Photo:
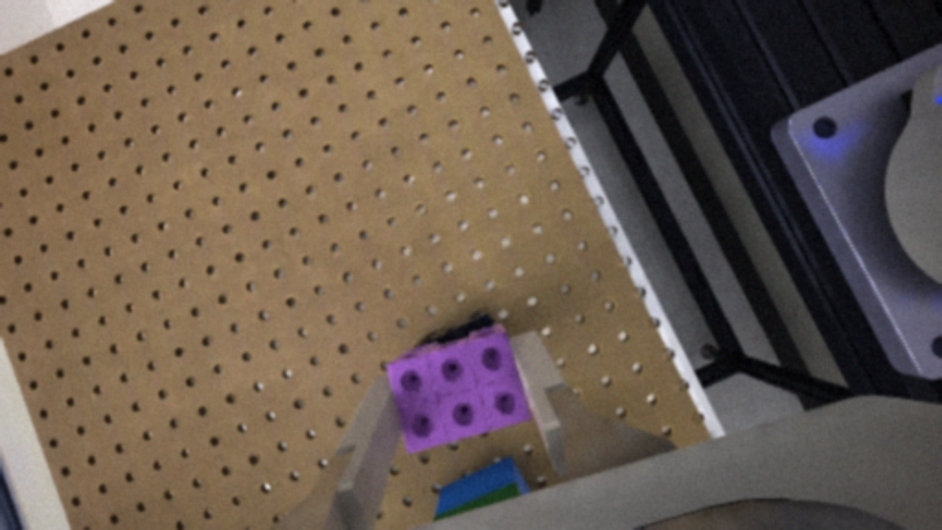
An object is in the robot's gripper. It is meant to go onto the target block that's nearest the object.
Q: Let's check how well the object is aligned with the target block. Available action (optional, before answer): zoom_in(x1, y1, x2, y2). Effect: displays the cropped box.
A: zoom_in(390, 240, 590, 440)
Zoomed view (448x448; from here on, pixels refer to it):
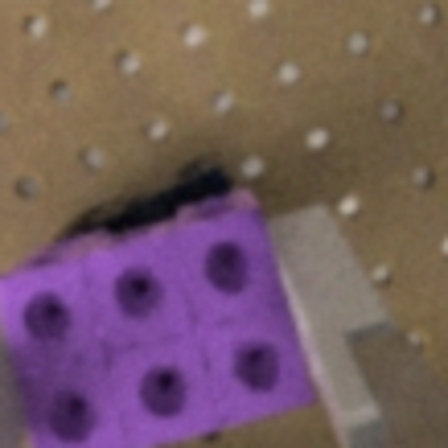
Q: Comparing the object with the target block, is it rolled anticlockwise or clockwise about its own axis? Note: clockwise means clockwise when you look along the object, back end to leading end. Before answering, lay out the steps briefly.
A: Across its leading end, its midline runs from [56, 323] to [270, 263]
Matched to the target block, that would run from [62, 341] to [263, 245]
So it's rolled about 10° clockwise
So: Clockwise
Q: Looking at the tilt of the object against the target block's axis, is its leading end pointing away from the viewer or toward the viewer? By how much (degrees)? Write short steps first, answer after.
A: Leading end at [163, 293]
30 mm back along its center line: [154, 327]
If it were straight, that would be at [153, 337]
The difference has a component of 10.5 px toward the viewer
At about 4.52 px/mm, that's 10.5 / 4.52 = 2.3 mm
Its back end leans asin(2.3 / 30) = 4° that way, so its leading end points away from the viewer
So: Away, 4 degrees
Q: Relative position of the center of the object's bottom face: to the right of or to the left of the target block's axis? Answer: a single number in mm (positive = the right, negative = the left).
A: 2.1
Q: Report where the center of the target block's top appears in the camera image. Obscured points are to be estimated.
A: [161, 268]
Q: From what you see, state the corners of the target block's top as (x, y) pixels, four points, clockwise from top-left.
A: [45, 245], [219, 163], [280, 291], [103, 373]
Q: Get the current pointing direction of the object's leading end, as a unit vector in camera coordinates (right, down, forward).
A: [0.04, 0.10, 0.99]
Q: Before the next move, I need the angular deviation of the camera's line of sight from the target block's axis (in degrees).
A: 17 degrees
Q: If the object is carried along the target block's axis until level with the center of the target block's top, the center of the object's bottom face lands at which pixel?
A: [166, 278]
